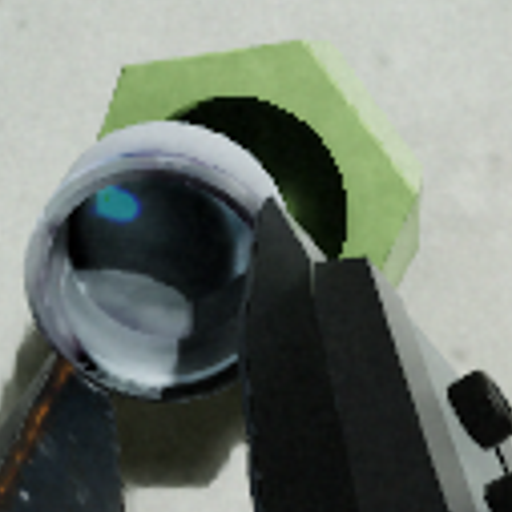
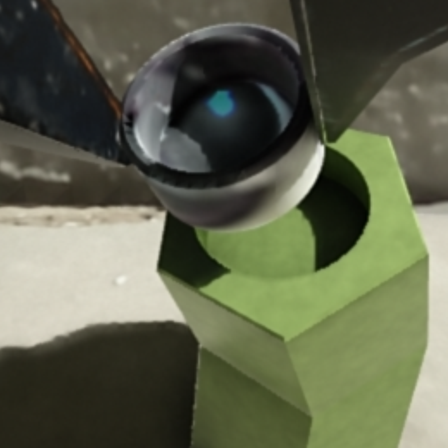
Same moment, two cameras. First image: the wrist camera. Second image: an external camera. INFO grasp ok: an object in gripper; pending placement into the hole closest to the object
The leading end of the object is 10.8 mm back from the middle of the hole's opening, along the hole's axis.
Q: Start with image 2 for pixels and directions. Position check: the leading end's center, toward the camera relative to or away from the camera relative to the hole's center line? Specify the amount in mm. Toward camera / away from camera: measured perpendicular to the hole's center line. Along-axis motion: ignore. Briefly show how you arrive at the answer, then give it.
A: Image 2: leading end at [233, 150], hole at [276, 199]
Image 1: leading end at [170, 237], hole at [232, 213]
Let g be the gap along the axis, d the offset away from image 2's camera, and s the offset to the right in image 2
s ≈ -4.6 mm
In image 2 it looks 9.5 mm out along the axis: 0.65 g + 0.76 d + 0.03 s = 9.5
In image 1 it looks -2.6 mm across the axis (down is positive): -0.98 d - 0.17 s = -2.6
Solving: g = 10.8 mm, d = 3.5 mm
So: 3.5 mm away

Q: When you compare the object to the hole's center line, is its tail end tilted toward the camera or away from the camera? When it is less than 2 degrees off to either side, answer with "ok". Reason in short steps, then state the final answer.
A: If it were straight, the object would be seen about 47° from end-on
It's seen about 34° from end-on
Its tail end leans 47 - 34 = 13° toward the camera, so its leading end points away from the camera
So: toward
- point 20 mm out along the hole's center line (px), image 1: [195, 243]
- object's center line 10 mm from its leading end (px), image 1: [160, 270]
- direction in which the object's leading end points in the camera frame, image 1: [0.07, -0.43, 0.90]
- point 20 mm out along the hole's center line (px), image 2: [252, 114]
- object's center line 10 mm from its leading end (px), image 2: [218, 116]
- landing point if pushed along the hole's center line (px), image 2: [247, 192]
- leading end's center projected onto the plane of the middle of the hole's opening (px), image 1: [191, 221]

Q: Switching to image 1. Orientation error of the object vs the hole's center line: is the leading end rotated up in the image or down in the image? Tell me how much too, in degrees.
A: 11 degrees up

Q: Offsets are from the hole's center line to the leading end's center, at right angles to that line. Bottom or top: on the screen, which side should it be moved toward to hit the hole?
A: top

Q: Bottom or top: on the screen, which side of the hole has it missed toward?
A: bottom
